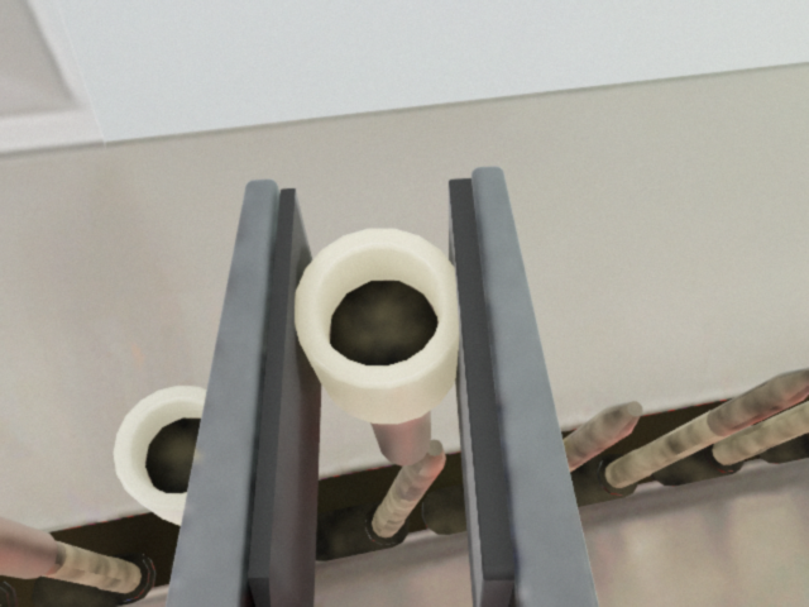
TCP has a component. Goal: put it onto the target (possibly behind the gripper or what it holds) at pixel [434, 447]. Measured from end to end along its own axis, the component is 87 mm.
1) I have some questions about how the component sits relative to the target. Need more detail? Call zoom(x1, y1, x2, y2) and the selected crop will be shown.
zoom(330, 370, 460, 500)
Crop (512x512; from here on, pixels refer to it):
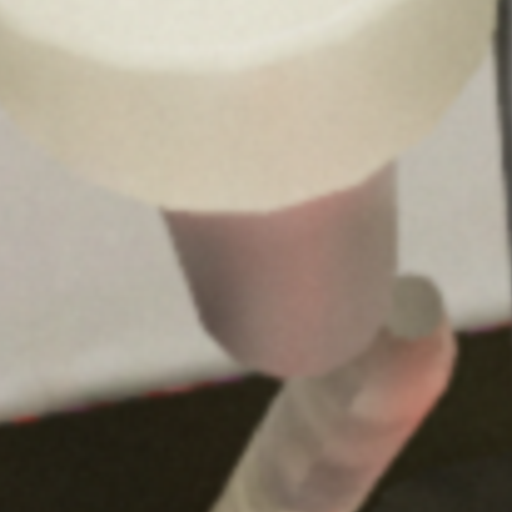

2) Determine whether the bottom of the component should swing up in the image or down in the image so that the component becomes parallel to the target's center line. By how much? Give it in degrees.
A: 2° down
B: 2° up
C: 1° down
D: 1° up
A

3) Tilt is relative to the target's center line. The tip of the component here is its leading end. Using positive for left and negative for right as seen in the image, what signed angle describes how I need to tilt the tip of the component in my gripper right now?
8°

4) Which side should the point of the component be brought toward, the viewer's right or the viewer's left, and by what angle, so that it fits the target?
The viewer's left, 8°

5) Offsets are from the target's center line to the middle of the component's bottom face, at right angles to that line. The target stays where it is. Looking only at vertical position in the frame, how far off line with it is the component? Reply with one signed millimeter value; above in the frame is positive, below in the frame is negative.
+0.7 mm

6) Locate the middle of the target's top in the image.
(411, 305)

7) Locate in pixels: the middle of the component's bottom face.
(293, 272)

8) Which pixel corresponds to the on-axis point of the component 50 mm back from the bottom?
(250, 44)

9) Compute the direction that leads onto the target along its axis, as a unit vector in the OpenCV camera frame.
[-0.10, 0.38, 0.92]

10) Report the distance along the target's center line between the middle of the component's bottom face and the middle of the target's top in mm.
Hard to tell from nearly end-on: about 1 to 20 mm. A side view would help.

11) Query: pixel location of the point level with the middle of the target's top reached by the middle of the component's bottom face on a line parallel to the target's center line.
(285, 291)
